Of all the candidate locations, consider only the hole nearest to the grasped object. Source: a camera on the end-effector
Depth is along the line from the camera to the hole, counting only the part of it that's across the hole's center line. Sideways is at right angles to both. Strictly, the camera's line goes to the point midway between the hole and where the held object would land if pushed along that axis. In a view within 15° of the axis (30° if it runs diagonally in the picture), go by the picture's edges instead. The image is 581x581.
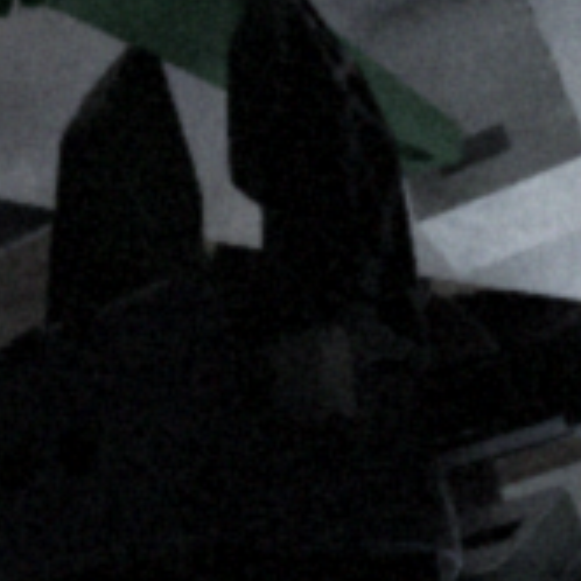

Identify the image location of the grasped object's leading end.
(438, 154)
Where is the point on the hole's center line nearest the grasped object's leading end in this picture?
(456, 134)
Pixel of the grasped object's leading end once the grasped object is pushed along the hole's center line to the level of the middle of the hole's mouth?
(450, 171)
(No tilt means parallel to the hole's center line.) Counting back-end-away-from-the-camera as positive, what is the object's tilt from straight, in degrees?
-9 degrees
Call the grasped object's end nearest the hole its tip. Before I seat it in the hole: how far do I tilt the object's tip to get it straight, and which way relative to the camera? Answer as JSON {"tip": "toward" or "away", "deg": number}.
{"tip": "toward", "deg": 9}
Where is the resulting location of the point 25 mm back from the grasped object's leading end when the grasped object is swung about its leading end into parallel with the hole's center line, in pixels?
(404, 107)
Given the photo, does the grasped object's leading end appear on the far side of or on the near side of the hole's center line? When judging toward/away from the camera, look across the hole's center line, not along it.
near side
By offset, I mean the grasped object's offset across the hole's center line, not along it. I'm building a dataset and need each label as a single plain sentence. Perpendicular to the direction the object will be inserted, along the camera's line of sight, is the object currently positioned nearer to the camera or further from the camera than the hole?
It is positioned nearer to the camera.
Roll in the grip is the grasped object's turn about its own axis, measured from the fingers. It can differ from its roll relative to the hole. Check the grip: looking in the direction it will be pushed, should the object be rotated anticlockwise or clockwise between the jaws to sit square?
It should be rotated anticlockwise between the jaws.
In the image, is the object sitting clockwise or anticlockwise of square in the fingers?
clockwise
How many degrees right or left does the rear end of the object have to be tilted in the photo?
11° right.
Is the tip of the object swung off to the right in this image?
Yes.
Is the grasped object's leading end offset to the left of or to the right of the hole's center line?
left
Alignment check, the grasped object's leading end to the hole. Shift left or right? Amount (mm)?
7.1 mm right
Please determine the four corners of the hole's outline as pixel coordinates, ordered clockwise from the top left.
(425, 154), (502, 122), (512, 149), (433, 181)
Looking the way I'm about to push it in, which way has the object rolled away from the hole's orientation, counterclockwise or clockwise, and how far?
Clockwise, 17°.
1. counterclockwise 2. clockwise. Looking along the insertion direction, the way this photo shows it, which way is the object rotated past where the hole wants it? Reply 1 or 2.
2
